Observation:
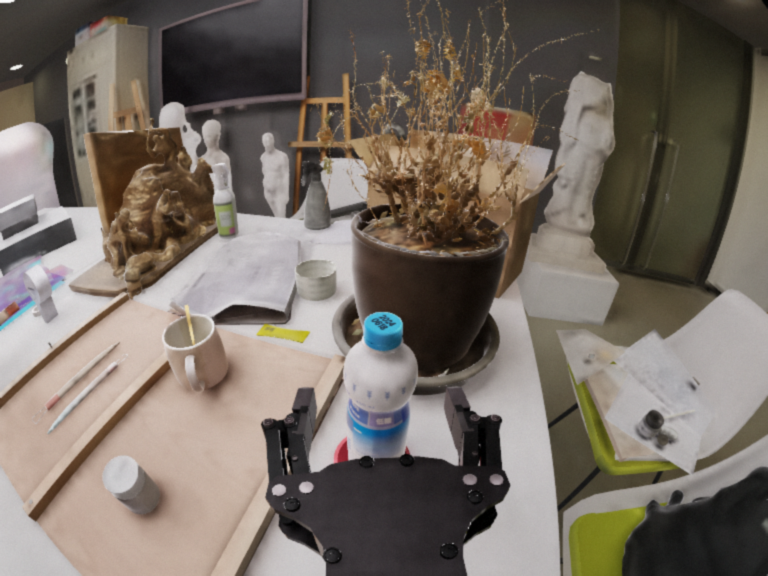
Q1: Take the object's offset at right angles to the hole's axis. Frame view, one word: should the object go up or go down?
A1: up
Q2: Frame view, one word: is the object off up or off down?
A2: down
